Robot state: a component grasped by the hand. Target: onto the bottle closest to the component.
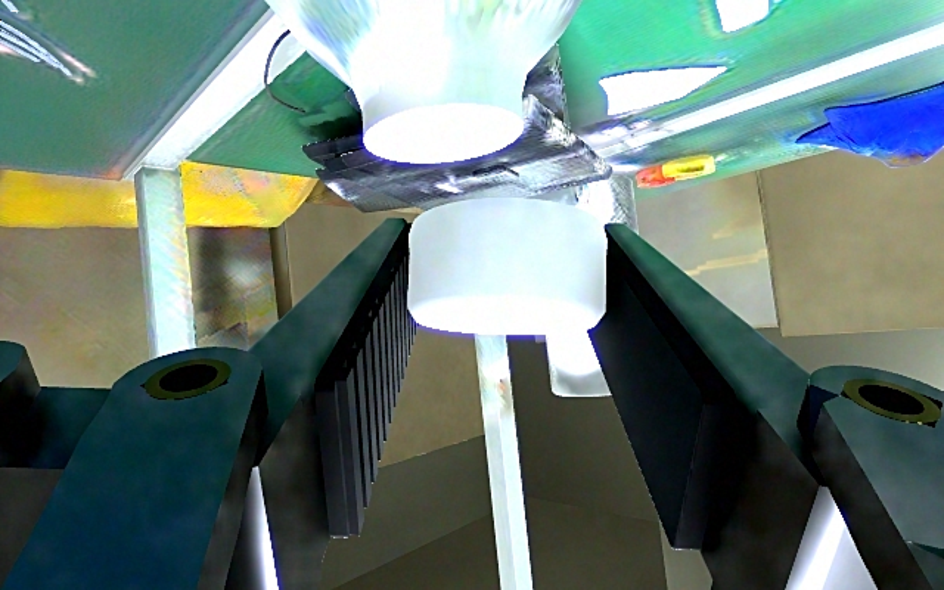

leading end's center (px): (506, 232)
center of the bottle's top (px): (444, 137)
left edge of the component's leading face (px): (411, 231)
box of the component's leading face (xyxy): [409, 196, 605, 258]
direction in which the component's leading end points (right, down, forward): [0.03, -0.98, 0.19]
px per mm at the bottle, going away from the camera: 1.9
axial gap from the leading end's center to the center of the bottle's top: 19 mm
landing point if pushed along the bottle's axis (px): (495, 130)
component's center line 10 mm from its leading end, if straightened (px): (512, 286)
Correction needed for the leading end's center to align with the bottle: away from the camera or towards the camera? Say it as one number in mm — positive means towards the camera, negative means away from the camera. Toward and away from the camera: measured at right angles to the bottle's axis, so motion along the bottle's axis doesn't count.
0
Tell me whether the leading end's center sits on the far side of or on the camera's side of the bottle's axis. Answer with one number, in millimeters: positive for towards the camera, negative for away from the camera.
0
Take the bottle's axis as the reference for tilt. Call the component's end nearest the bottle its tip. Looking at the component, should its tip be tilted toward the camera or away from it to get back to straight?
toward
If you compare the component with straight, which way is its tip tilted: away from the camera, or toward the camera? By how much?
Away from the camera, 8 degrees
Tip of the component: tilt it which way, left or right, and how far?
8° to the left
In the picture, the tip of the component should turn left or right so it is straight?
left
